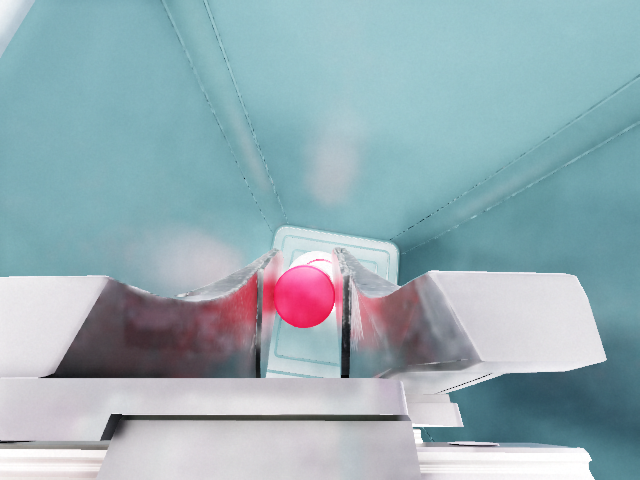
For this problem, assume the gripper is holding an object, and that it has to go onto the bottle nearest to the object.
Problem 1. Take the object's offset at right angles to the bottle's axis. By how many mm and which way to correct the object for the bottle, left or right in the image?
10.2 mm right

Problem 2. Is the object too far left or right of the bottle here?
left

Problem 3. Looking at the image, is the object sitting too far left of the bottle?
Yes

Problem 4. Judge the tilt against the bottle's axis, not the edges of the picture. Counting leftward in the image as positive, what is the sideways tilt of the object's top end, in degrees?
5°

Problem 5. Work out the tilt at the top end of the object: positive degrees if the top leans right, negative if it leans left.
-5°

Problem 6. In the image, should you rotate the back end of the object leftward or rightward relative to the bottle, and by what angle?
Rightward, 5°

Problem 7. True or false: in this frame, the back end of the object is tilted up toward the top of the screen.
False

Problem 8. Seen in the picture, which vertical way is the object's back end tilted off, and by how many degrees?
Down, 8°

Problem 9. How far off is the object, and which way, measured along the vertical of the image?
10.0 mm toward the bottom

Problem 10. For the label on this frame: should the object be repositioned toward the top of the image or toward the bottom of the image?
Top

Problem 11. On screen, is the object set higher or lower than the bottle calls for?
lower
